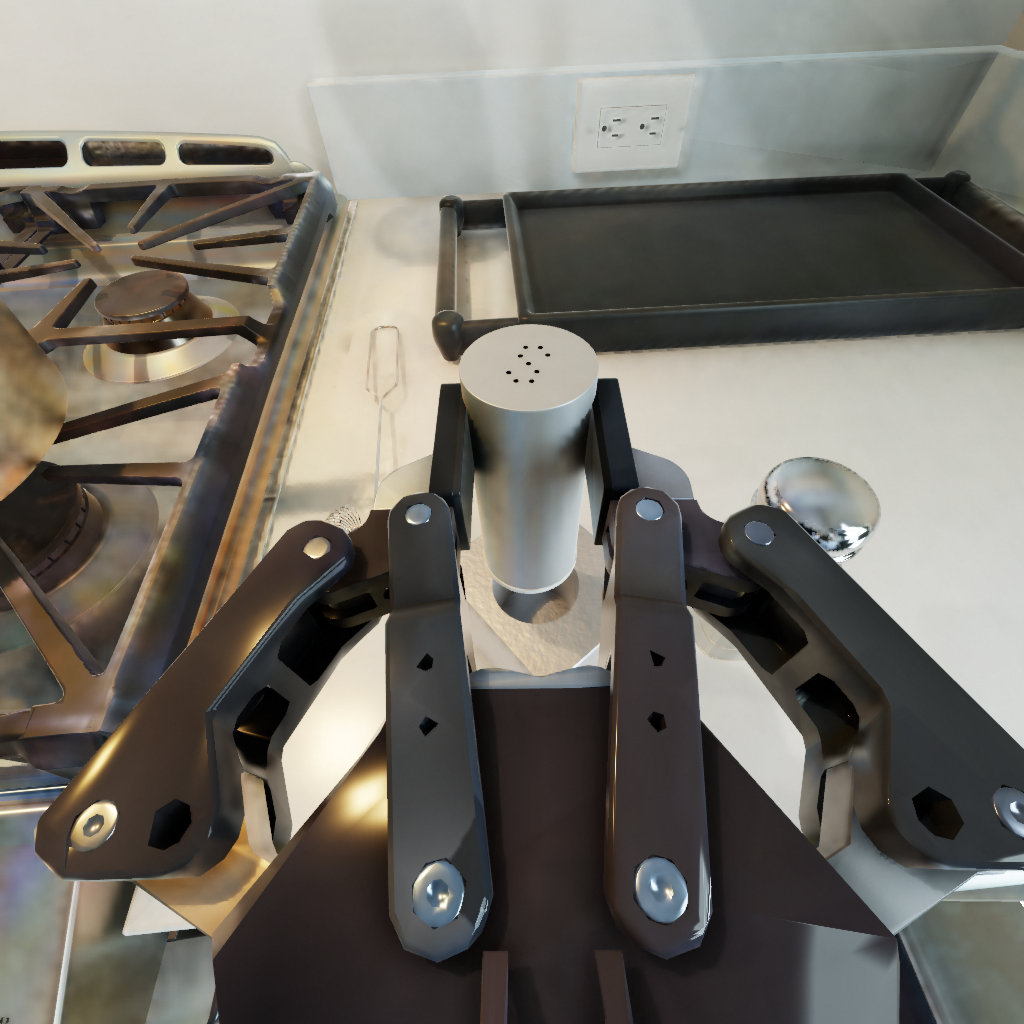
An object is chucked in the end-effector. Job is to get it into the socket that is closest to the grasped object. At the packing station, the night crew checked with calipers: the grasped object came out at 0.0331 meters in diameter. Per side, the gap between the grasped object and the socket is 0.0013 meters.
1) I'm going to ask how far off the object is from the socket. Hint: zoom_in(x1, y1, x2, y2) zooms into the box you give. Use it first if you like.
zoom_in(320, 270, 830, 780)
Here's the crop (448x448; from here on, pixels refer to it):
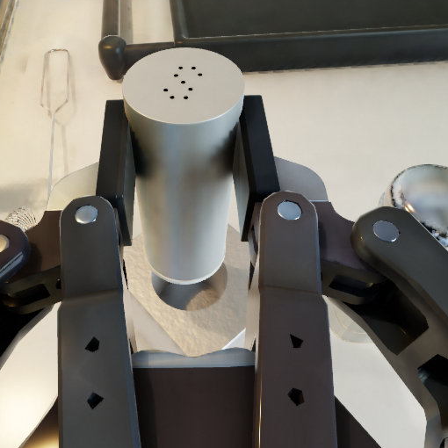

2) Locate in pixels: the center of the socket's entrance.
[189, 275]

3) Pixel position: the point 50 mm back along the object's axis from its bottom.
[184, 162]

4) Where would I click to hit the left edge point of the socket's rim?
[151, 274]

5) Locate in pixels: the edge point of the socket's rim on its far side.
[189, 243]

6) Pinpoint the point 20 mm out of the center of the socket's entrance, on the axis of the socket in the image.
[190, 252]

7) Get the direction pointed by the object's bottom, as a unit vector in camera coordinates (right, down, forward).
[0.03, 0.60, 0.80]

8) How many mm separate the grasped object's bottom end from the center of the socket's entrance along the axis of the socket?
30.8 mm

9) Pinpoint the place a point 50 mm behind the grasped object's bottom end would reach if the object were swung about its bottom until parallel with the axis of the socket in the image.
[185, 161]

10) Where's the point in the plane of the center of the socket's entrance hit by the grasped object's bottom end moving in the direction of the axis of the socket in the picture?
[183, 284]

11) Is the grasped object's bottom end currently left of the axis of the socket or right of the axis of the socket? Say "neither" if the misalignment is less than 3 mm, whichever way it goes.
neither

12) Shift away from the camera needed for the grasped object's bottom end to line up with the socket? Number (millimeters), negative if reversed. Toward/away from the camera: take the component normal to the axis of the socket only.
5.0
